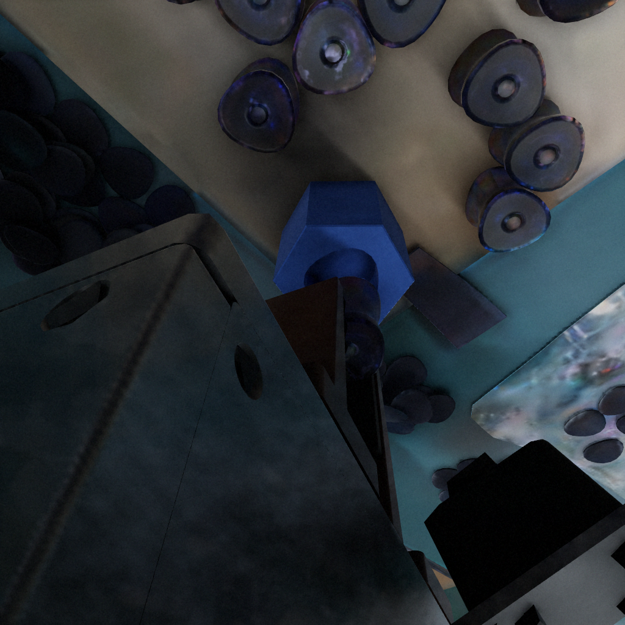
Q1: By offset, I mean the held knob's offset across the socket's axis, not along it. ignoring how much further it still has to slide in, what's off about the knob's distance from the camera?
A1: it's too far
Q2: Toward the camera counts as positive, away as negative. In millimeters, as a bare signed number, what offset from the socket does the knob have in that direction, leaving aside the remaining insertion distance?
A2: -2
